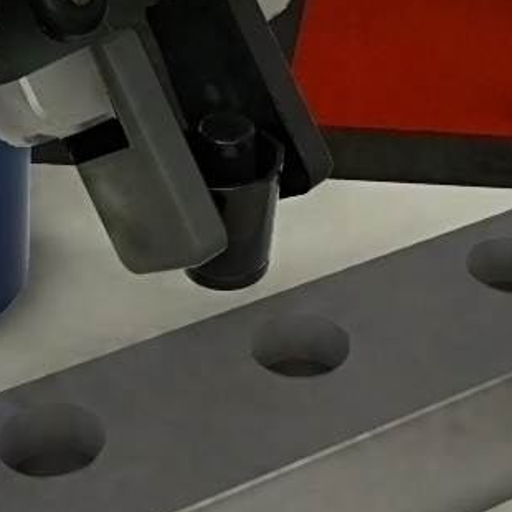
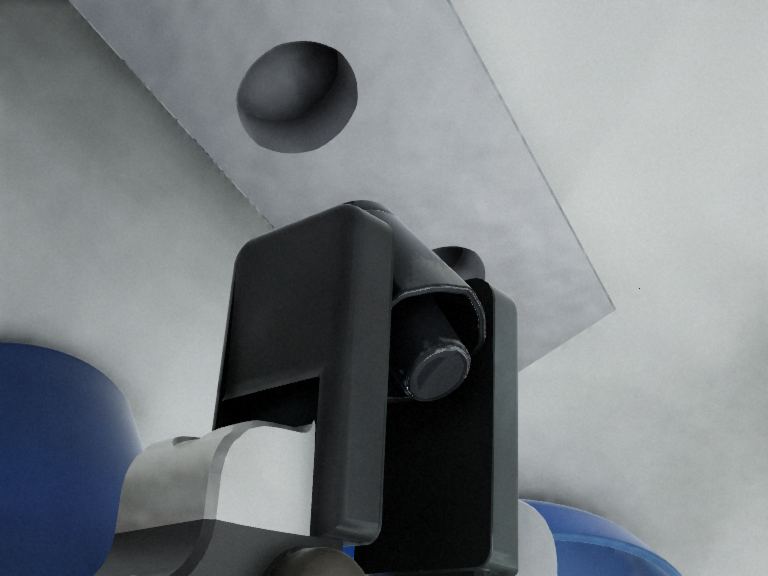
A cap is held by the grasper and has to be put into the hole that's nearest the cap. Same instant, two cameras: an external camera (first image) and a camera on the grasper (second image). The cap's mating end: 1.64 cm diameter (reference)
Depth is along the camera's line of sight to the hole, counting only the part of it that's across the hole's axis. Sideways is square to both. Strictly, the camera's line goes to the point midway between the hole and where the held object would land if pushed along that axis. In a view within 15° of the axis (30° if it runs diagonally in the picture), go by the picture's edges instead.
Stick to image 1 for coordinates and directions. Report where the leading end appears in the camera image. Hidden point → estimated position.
(225, 262)

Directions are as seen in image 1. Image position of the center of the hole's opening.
(300, 344)

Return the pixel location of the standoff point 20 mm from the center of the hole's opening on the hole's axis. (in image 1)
(301, 251)

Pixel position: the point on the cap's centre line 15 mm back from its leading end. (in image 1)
(225, 192)

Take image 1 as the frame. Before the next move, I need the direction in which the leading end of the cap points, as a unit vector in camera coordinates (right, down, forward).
[-0.04, 0.76, 0.64]

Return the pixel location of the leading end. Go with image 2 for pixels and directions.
(350, 244)

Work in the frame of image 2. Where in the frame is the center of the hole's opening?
(298, 99)

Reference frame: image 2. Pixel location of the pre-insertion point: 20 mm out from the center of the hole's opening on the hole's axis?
(336, 171)

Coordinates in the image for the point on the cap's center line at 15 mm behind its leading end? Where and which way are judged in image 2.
(393, 309)

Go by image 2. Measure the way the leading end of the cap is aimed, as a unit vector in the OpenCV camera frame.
[-0.39, -0.58, 0.72]

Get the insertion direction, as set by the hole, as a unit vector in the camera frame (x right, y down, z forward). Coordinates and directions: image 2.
[-0.31, -0.61, 0.73]

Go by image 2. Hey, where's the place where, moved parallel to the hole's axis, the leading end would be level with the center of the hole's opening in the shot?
(314, 172)

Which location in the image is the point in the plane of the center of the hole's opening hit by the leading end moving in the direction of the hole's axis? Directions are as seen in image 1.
(227, 352)

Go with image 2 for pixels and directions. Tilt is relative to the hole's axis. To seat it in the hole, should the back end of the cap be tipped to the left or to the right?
left

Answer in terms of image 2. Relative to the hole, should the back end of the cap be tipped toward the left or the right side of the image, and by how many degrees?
Toward the left side, 5 degrees

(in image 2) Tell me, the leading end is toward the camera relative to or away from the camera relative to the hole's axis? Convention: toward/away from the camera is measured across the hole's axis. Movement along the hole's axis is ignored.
away

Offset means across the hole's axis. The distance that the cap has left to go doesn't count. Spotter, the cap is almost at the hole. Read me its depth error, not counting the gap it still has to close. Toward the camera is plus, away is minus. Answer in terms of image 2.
-12.7 mm

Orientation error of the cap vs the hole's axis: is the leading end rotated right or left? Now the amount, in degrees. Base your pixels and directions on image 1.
left, 1°
